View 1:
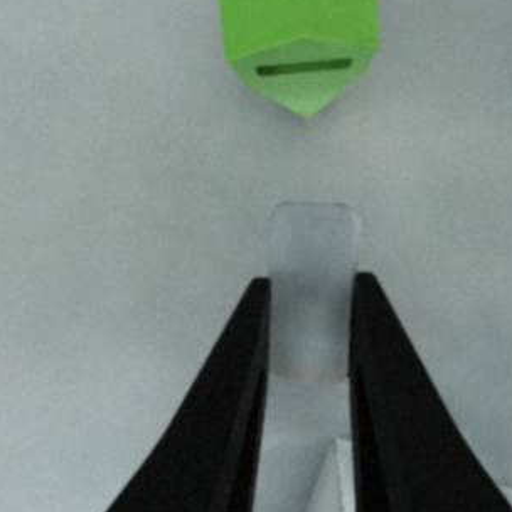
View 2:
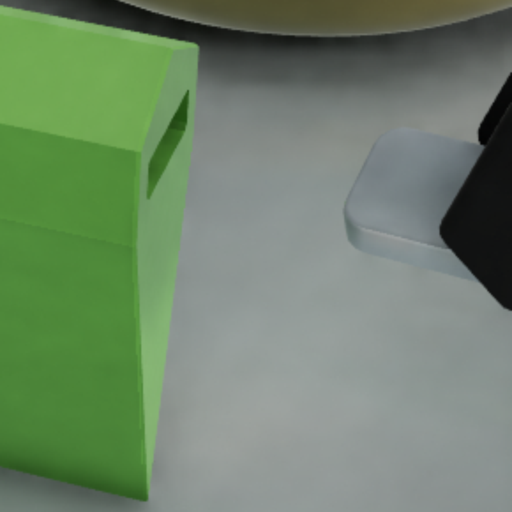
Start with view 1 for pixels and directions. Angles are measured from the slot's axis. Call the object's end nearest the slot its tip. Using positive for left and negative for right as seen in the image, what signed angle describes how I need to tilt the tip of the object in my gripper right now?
8°

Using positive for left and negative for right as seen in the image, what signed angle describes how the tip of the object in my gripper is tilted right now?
-8°

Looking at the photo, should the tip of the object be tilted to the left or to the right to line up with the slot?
To the left.

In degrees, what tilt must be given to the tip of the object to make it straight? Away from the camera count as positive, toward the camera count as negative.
-3°
